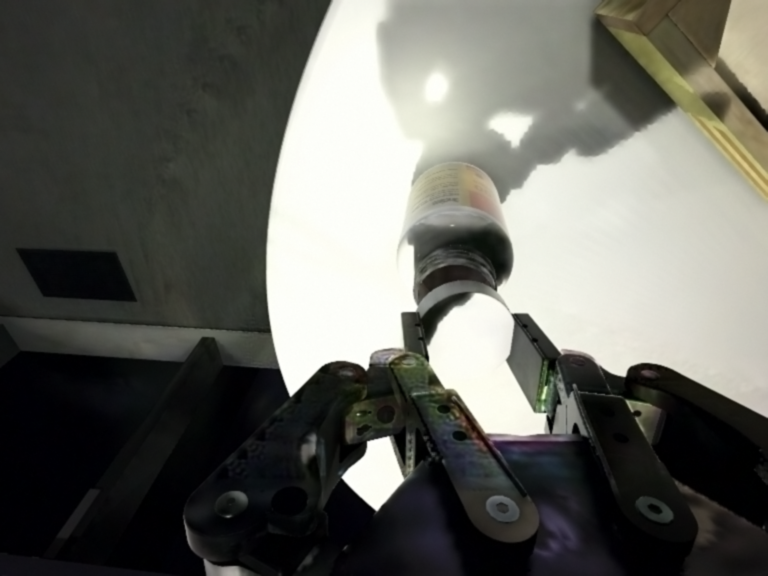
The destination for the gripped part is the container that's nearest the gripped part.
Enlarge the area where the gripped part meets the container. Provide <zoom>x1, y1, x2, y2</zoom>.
<zoom>380, 220, 560, 400</zoom>
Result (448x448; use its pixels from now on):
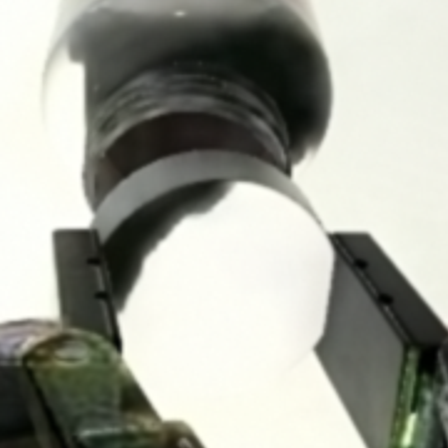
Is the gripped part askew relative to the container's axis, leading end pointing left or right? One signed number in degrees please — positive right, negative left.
-9
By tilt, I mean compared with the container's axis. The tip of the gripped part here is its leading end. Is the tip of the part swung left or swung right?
It's swung left.
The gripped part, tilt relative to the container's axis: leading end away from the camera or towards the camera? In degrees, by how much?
Away, 12 deg
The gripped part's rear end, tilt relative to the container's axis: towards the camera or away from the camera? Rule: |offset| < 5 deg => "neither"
Towards
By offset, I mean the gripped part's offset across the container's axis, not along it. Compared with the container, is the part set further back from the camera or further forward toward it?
Further back
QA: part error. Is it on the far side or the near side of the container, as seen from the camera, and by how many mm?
Far side, 4 mm
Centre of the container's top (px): [185, 189]
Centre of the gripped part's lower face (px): [201, 260]
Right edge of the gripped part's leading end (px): [321, 249]
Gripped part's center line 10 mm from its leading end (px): [212, 290]
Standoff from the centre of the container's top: 14 mm
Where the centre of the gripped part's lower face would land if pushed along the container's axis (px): [198, 208]
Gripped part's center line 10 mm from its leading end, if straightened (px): [202, 301]
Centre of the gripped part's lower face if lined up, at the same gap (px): [187, 241]
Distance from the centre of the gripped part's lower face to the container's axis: 5 mm
